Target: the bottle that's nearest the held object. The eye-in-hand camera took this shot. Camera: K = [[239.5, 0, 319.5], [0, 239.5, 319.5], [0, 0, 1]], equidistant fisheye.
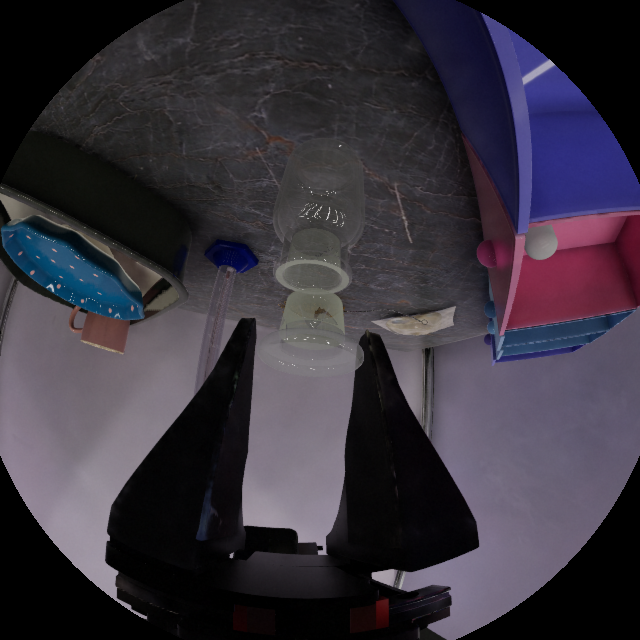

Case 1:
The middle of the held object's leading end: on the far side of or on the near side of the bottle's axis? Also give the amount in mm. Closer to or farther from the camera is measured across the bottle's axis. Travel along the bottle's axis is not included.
near side, 2.8 mm
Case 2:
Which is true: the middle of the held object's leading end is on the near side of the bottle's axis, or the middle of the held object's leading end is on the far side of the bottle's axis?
near side
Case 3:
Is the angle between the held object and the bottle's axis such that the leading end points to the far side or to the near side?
far side
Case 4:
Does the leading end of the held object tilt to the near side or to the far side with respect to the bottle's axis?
far side
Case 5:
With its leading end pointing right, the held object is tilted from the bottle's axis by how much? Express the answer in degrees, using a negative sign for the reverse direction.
0
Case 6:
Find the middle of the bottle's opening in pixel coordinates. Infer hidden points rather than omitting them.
[311, 279]
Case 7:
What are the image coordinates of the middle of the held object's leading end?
[314, 305]
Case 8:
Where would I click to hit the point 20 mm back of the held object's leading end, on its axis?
[310, 351]
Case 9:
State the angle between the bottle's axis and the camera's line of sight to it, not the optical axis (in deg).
63°
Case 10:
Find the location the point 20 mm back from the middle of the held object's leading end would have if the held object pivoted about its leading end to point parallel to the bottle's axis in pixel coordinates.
[309, 355]
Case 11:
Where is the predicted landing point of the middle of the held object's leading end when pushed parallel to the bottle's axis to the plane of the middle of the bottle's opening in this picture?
[317, 276]
